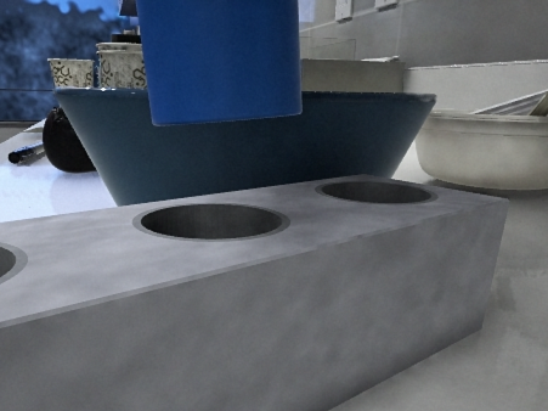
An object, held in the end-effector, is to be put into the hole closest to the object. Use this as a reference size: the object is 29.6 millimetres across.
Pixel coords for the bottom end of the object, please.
[227, 119]
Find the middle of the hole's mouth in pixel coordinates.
[212, 219]
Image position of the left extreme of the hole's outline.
[141, 219]
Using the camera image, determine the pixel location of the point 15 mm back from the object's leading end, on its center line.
[220, 35]
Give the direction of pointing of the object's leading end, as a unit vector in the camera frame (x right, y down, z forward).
[0.08, 0.93, 0.35]
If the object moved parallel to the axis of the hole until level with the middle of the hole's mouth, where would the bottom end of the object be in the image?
[227, 226]
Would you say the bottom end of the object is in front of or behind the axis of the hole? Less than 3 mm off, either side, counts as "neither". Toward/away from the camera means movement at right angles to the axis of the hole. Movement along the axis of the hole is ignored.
in front
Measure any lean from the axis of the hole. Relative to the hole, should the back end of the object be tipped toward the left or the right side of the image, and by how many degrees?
Toward the right side, 5 degrees
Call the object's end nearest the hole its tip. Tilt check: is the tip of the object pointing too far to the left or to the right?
right
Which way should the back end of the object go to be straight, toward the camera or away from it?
Toward the camera, by 2°.
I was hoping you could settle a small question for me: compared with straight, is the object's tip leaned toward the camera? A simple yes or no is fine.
Yes
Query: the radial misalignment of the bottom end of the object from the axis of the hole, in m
0.0069
